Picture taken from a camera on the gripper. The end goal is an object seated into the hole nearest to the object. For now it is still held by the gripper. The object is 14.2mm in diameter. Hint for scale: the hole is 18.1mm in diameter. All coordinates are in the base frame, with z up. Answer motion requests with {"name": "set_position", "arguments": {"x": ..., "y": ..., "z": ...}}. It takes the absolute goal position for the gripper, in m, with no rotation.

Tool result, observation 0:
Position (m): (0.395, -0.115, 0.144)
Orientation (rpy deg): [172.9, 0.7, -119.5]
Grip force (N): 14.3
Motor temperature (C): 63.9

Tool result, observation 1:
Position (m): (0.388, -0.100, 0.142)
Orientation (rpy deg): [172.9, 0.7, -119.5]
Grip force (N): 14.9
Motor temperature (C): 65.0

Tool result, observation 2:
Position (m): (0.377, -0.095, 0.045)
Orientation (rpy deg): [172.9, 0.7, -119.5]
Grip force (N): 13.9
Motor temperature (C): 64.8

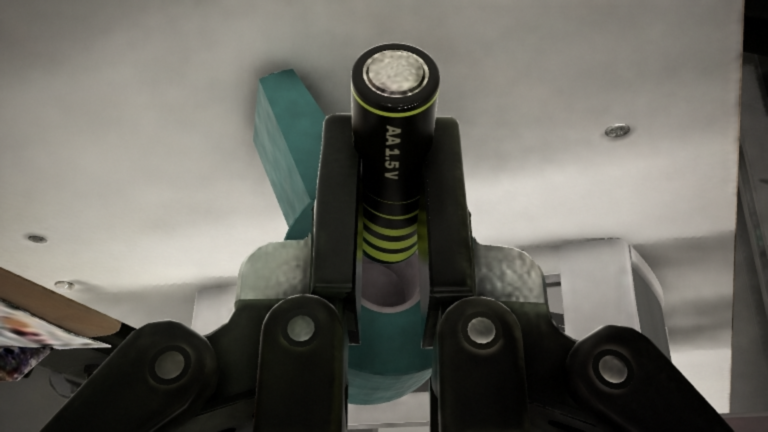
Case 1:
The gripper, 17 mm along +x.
{"name": "set_position", "arguments": {"x": 0.394, "y": -0.095, "z": 0.045}}
